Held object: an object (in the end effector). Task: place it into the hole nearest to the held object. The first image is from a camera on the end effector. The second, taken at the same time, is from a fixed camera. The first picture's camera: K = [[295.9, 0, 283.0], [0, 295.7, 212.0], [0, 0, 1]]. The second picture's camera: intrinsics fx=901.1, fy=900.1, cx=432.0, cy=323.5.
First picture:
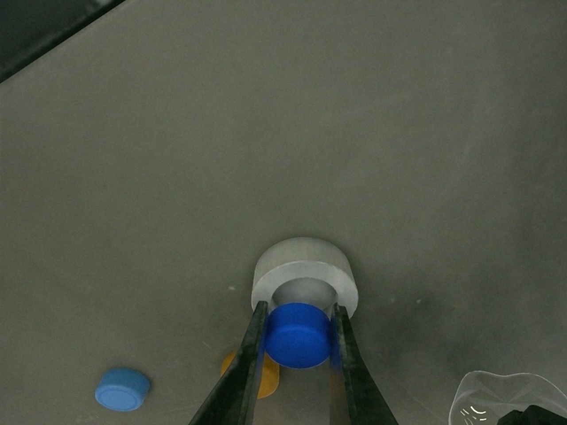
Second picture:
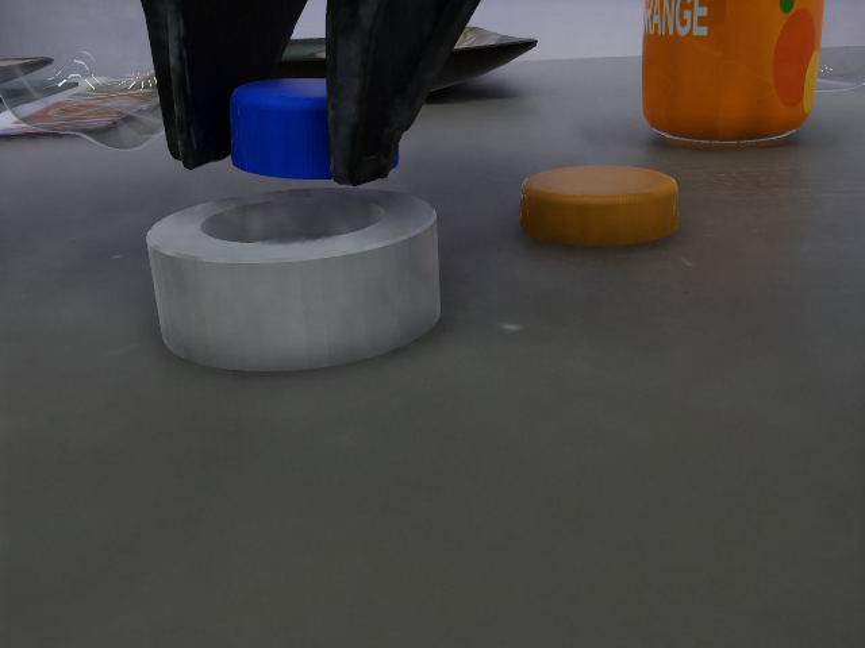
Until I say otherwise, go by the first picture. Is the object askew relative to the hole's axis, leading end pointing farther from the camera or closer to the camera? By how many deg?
closer, 1°
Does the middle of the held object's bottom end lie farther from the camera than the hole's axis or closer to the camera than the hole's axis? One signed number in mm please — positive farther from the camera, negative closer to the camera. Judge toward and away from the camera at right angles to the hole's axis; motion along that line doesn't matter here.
4
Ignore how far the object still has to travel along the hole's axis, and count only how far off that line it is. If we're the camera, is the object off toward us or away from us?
away from us
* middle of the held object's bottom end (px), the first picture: (298, 325)
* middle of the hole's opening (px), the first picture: (304, 303)
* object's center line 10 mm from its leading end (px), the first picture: (297, 343)
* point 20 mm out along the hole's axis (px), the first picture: (307, 337)
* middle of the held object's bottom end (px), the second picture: (316, 161)
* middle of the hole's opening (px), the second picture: (293, 218)
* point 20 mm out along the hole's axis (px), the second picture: (282, 111)
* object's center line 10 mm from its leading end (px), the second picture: (315, 107)
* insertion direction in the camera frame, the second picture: [0.05, 0.93, 0.36]
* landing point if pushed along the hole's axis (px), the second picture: (321, 214)
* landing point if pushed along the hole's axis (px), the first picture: (297, 308)
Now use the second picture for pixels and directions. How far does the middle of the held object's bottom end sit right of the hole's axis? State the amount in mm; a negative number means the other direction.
5
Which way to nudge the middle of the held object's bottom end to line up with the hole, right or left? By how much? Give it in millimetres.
left, 5 mm
